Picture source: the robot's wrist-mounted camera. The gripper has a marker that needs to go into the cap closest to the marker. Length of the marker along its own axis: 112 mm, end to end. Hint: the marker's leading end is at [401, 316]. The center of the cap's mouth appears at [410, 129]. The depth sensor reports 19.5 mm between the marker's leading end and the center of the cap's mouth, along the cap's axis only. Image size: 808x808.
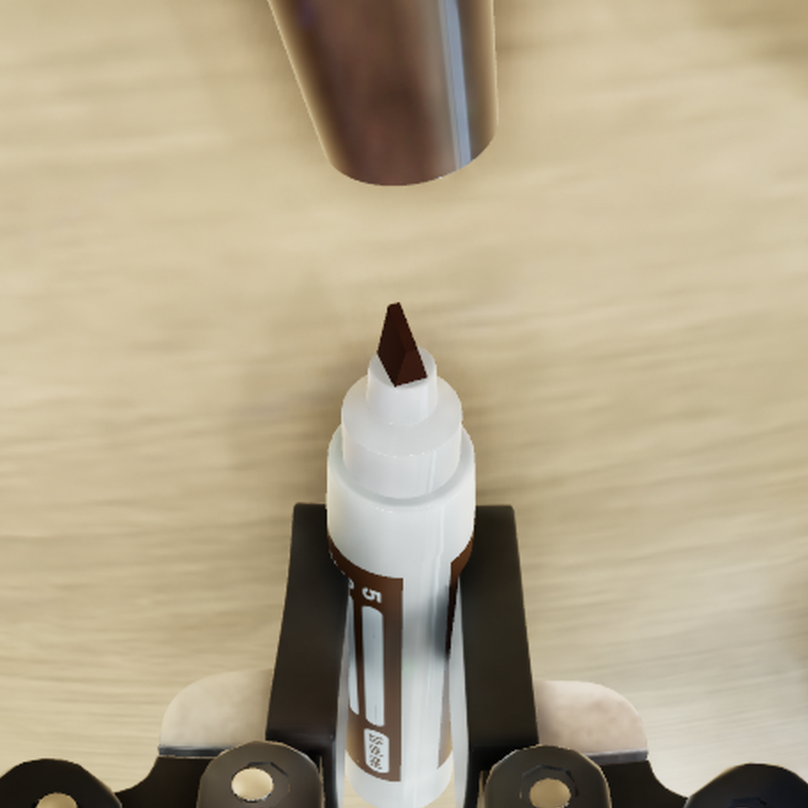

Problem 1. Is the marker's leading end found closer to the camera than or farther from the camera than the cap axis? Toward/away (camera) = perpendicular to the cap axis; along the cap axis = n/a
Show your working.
Leading end at [401, 316], cap at [410, 129]
Gap along the axis ≈ 19.5 mm
Pushed straight in, it lands at [362, 158]
Its miss has a component of 17.9 px closer to the camera
Scale that way ≈ 7.03 px/mm
Offset = 17.9 / 7.03 = 2.5 mm
So: closer

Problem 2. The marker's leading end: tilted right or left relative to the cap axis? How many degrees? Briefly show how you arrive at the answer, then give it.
Leading end at [401, 316]
50 mm back along its center line: [398, 586]
If it were straight, that would be at [468, 576]
The difference has a component of 70.7 px left
At about 7.87 px/mm, that's 70.7 / 7.87 = 9.0 mm
Its back end leans asin(9.0 / 50) = 10° that way, so its leading end points right
So: 10° right

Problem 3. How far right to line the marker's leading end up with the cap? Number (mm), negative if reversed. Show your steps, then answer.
Leading end at [401, 316], cap at [410, 129]
Gap along the axis ≈ 19.5 mm
Pushed straight in, it lands at [362, 158]
Its miss has a component of 53.5 px left
Scale that way ≈ 11.75 px/mm
Offset = 53.5 / 11.75 = 4.6 mm
So: 4.6

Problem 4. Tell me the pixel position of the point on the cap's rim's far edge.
[399, 85]

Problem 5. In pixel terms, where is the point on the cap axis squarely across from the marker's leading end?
[443, 287]

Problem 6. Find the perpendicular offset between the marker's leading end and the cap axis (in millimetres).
5.2
